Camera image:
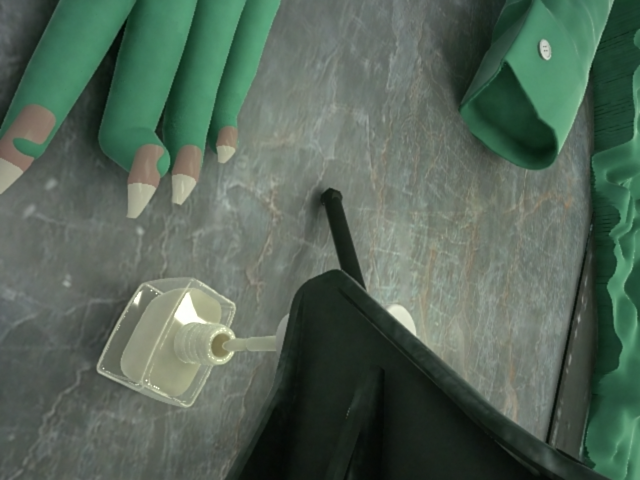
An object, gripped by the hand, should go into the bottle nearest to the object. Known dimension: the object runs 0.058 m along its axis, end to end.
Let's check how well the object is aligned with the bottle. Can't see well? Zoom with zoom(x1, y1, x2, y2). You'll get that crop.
zoom(180, 280, 290, 390)
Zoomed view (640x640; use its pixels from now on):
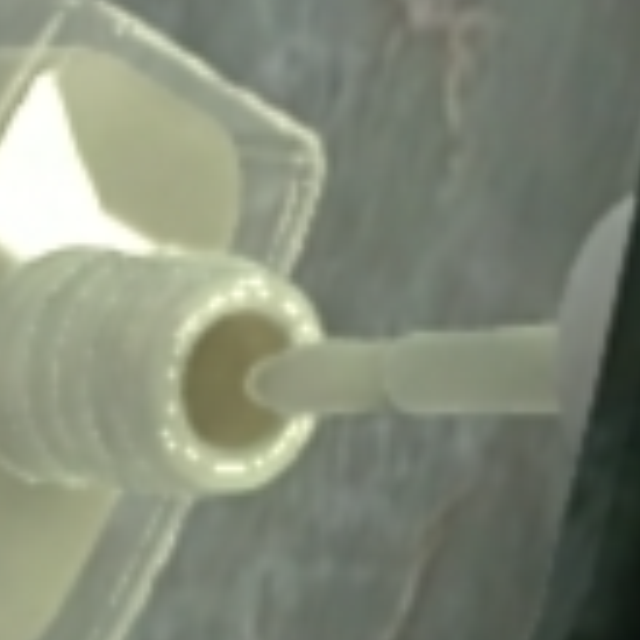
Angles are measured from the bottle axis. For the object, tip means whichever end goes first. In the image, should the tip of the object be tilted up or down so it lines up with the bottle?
up
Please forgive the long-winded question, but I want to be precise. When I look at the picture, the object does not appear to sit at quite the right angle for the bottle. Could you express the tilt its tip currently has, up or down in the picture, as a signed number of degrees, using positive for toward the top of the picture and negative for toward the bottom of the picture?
-4.9°
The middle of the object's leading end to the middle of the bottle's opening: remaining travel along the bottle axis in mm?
2.3 mm
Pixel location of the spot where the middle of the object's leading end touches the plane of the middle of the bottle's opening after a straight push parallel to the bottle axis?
[234, 376]
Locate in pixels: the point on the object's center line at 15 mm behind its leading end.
[483, 371]
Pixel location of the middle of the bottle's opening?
[241, 381]
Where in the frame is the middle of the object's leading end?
[263, 379]
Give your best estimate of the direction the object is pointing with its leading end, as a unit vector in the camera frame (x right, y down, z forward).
[-0.76, 0.13, 0.64]
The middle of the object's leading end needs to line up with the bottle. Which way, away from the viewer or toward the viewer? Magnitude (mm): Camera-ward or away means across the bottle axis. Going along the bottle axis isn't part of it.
0.5 mm away
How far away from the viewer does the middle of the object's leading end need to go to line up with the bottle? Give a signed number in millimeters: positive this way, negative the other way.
0.5
